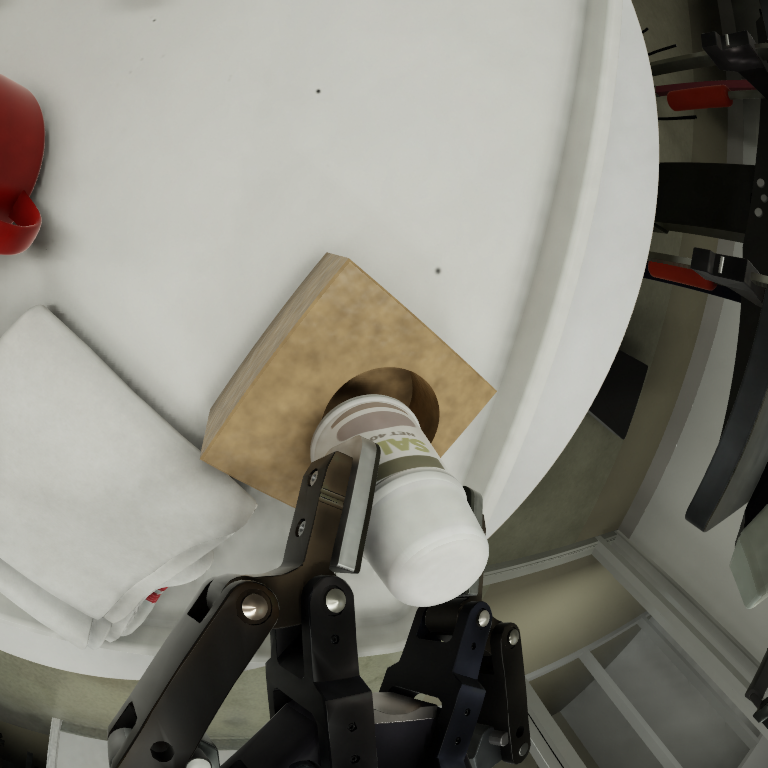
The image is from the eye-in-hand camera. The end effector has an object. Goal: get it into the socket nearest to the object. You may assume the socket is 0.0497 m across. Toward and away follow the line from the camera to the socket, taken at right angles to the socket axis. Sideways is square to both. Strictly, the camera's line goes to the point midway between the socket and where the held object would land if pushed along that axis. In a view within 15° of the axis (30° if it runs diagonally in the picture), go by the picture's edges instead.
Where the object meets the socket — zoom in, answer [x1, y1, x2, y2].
[190, 310, 510, 630]
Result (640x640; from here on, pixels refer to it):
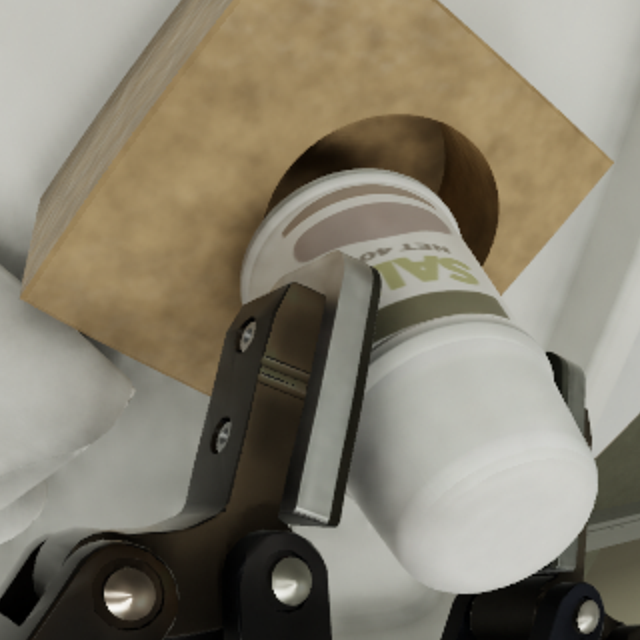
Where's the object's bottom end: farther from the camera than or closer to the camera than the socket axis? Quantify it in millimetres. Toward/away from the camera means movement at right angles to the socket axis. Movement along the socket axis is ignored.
Farther, 4 mm
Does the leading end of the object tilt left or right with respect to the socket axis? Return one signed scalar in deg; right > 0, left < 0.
-1
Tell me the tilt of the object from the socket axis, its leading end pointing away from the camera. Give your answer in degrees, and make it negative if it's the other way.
1
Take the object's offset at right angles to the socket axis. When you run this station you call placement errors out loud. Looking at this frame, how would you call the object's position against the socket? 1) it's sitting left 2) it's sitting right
1
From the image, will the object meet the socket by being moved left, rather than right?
No
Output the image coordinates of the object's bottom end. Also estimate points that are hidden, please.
(353, 274)
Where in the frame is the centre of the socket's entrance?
(385, 232)
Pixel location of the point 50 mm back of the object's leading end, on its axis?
(450, 435)
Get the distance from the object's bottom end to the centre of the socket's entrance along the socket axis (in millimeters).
1 mm
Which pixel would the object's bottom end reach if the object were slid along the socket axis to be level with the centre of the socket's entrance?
(351, 270)
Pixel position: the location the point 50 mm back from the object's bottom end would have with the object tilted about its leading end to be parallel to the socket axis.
(444, 441)
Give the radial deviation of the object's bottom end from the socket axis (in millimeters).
10 mm
